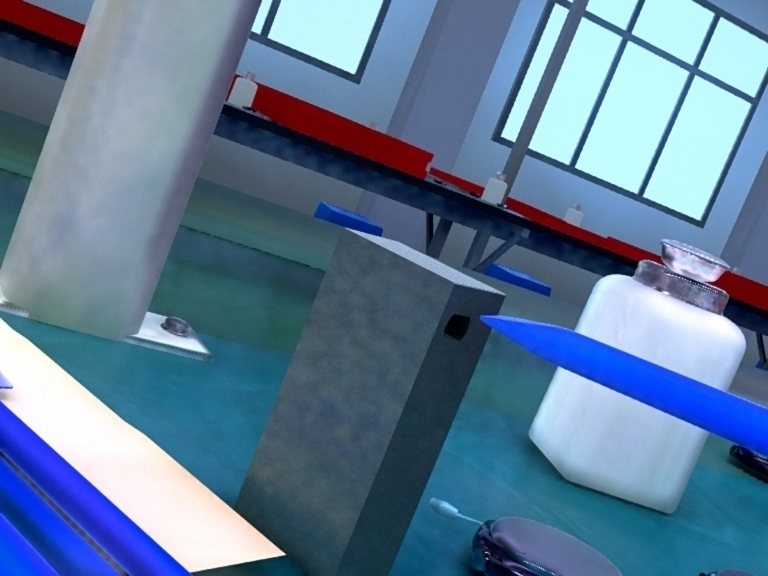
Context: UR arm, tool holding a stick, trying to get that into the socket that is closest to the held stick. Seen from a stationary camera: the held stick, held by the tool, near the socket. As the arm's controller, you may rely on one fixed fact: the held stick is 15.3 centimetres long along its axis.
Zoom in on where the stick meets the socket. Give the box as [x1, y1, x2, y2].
[420, 240, 580, 400]
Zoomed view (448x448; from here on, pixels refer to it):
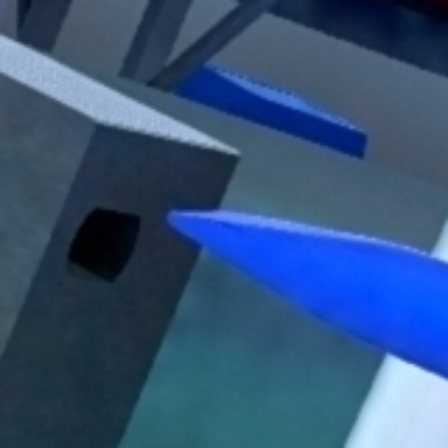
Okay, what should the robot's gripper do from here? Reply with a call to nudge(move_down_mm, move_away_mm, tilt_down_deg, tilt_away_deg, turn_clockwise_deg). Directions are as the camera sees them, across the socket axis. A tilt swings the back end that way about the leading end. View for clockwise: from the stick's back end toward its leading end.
nudge(5.8, 2.9, 4, 4, 0)
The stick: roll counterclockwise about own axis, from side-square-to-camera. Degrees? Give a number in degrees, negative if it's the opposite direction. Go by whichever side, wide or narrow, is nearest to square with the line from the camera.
14
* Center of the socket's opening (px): [103, 245]
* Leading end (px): [195, 215]
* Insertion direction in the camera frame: [-0.70, -0.37, 0.61]
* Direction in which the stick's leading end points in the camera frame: [-0.68, -0.30, 0.67]
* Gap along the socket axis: 0.0084 m
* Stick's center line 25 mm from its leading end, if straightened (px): [444, 343]
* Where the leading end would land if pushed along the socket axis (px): [119, 176]
